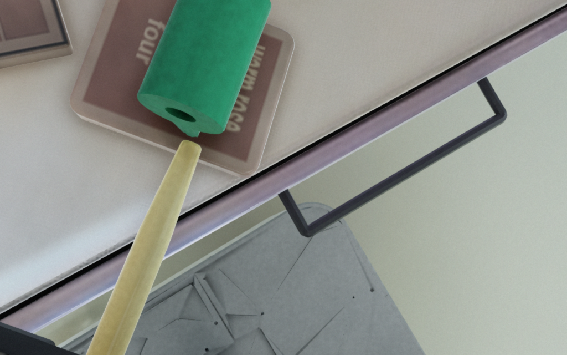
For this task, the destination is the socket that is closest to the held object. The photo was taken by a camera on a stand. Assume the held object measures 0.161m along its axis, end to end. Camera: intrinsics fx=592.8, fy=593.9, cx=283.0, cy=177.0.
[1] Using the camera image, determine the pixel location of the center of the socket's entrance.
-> (180, 114)

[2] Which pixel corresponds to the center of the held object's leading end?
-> (192, 143)

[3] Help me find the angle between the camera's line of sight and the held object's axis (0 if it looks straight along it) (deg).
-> 79°

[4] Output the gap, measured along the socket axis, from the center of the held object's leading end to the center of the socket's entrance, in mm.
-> 5.3 mm

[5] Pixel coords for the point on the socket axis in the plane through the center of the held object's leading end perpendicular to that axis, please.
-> (174, 130)

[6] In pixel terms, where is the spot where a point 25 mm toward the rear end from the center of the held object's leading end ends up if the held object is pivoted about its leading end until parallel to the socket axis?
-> (164, 214)

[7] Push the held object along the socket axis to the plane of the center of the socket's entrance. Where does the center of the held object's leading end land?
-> (198, 128)

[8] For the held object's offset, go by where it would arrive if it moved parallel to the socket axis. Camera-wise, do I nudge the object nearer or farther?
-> nearer

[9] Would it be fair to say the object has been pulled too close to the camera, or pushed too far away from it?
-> pushed

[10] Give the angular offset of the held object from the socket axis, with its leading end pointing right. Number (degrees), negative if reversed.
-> 0

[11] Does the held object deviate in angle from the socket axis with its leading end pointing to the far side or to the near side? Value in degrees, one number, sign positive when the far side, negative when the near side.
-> 0
